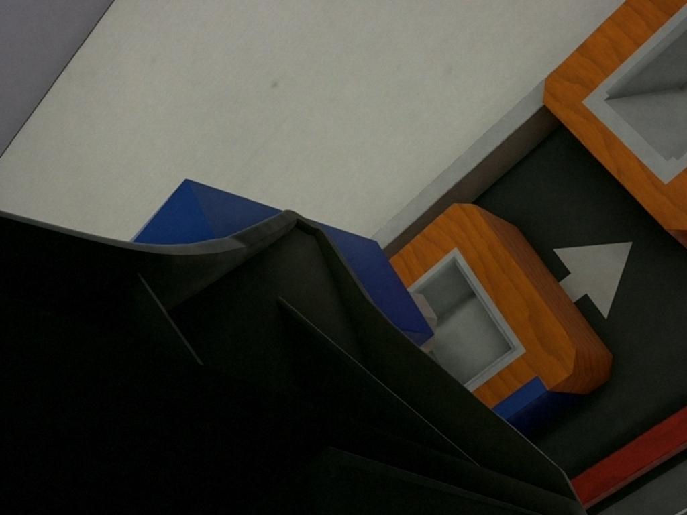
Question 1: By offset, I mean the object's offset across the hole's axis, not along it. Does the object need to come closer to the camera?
Yes.
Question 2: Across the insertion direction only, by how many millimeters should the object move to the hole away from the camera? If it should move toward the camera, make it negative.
-2 mm
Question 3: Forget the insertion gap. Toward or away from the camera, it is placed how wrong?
Too far away from the camera
